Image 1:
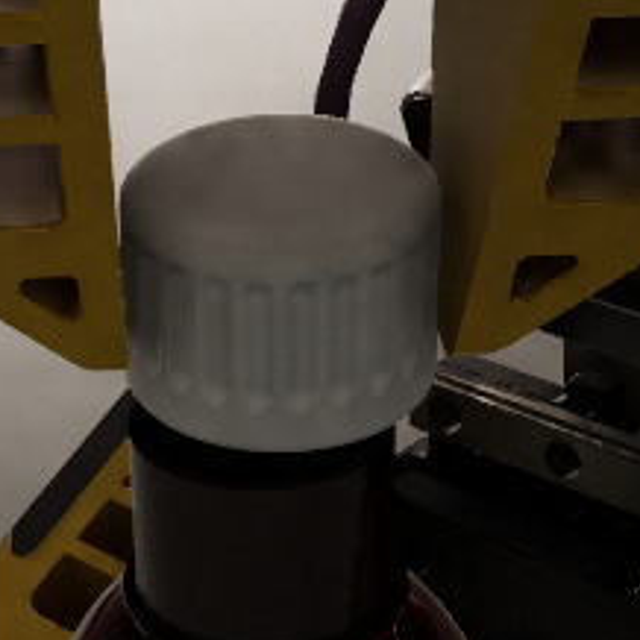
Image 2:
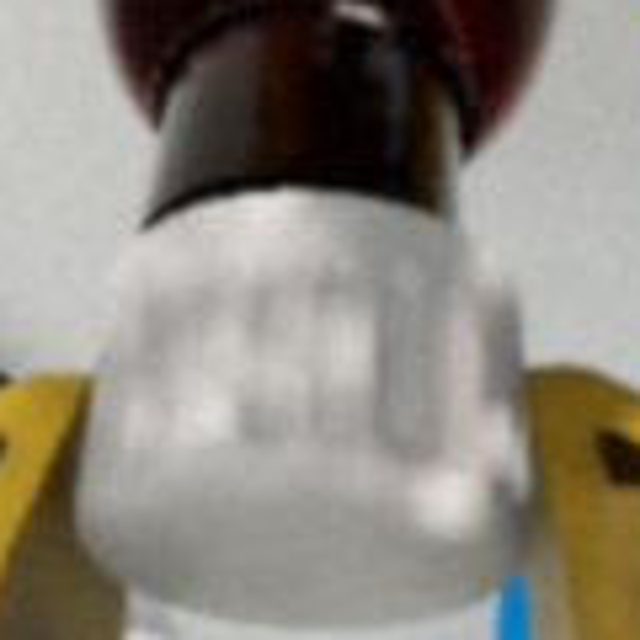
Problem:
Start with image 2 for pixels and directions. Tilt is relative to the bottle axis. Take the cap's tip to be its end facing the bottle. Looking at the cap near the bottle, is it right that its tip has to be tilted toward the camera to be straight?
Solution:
No
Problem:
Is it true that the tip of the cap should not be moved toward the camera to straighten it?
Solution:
Yes
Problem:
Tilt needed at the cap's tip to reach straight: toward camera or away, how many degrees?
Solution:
Away, 5°
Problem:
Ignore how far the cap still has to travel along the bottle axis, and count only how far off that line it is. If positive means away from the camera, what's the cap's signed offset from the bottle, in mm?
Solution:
-3.0 mm
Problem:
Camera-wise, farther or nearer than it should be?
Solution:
Nearer
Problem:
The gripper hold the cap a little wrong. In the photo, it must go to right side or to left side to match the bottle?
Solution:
Left side
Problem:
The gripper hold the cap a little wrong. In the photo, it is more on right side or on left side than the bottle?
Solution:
Right side
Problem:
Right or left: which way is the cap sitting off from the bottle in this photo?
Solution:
right
